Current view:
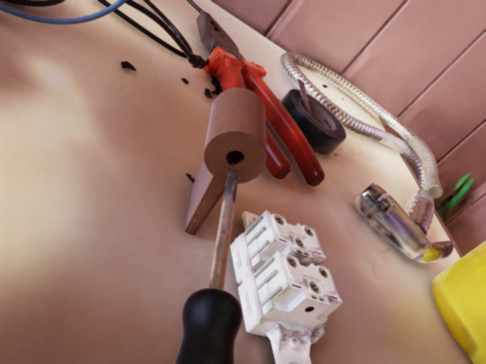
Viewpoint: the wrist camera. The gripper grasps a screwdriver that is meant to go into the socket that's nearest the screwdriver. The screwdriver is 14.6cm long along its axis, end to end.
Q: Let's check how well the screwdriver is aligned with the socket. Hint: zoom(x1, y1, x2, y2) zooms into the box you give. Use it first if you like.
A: zoom(190, 130, 290, 230)
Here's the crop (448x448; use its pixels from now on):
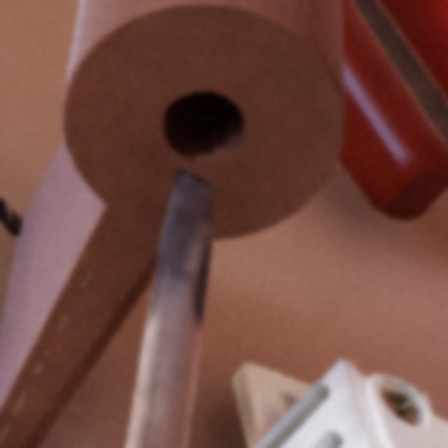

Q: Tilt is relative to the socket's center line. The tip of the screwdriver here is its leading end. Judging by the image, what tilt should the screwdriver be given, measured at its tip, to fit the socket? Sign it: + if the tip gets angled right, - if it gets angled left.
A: -3°

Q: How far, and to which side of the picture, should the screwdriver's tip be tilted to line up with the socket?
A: 3° to the left

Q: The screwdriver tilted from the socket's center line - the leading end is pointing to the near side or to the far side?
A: near side

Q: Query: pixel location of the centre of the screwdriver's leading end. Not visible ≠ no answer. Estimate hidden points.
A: [196, 178]

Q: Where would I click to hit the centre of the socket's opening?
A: [203, 126]

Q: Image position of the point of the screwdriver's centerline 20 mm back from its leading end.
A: [174, 330]

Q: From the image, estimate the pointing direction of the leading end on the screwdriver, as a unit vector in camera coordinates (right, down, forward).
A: [0.08, -0.66, 0.75]

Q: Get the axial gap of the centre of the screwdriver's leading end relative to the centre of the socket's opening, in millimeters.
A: 8.2

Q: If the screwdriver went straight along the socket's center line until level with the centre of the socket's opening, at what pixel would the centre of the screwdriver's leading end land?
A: [199, 130]
